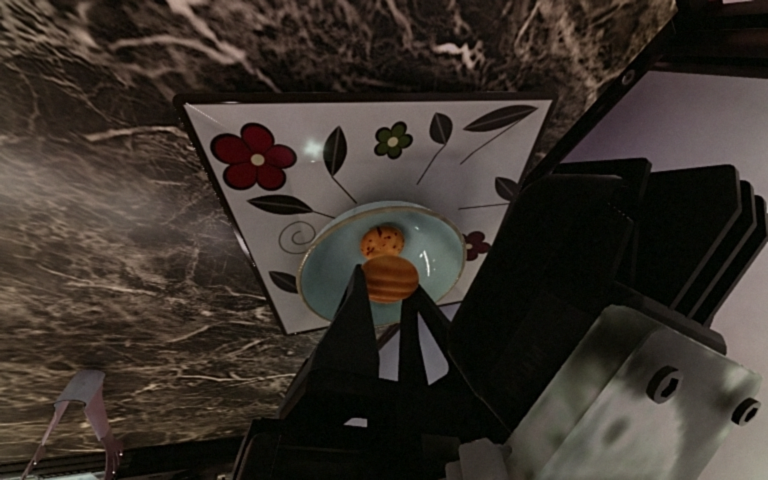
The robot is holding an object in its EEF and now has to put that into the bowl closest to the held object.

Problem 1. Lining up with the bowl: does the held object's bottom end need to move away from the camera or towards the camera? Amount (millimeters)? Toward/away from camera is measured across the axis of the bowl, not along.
Away, 18 mm
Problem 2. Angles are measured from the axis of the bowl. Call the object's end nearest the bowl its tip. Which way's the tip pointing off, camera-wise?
Away from the camera.
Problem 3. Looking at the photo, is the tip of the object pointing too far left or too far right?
It's pointing too far right.
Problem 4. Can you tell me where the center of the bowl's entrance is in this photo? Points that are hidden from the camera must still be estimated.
(386, 280)
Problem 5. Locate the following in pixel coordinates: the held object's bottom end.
(387, 276)
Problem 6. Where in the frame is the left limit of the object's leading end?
(357, 281)
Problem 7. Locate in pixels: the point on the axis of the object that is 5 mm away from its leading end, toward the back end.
(387, 282)
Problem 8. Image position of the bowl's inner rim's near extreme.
(365, 216)
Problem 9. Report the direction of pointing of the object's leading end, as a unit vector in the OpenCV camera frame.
[-0.03, -0.62, 0.78]
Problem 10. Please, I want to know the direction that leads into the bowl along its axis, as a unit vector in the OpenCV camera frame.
[-0.23, -0.62, 0.75]
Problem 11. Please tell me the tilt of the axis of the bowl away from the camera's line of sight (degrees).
51 degrees
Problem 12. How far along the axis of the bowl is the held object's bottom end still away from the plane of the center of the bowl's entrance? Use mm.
12 mm
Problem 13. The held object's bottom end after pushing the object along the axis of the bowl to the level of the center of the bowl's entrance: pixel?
(383, 263)
